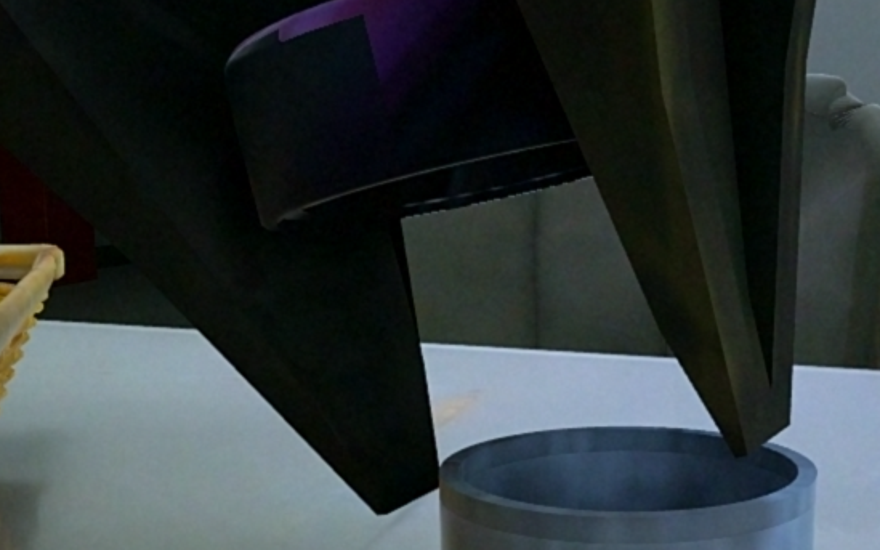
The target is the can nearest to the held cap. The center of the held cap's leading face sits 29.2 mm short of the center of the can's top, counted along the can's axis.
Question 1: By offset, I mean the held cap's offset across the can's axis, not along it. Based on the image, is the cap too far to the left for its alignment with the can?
Yes
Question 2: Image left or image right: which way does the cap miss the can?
Image left
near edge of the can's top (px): (640, 518)
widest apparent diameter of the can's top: 378 px
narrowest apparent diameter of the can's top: 92 px
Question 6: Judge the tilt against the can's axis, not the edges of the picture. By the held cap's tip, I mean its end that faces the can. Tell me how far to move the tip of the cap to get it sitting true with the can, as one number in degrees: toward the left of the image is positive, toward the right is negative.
14°
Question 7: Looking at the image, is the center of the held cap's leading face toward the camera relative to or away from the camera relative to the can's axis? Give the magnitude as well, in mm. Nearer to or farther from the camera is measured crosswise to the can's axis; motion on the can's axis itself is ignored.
away, 10.2 mm
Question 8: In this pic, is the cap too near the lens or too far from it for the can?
Too far
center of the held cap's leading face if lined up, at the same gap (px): (633, 188)
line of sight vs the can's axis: 76°
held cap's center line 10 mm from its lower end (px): (474, 88)
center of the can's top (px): (630, 466)
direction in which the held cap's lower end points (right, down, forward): [0.23, 0.97, 0.10]
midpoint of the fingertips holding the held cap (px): (568, 480)
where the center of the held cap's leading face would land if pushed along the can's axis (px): (499, 444)
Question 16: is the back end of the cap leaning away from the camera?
yes
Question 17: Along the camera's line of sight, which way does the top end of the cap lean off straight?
Away from the camera
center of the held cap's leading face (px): (497, 180)
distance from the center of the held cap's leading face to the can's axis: 17.4 mm
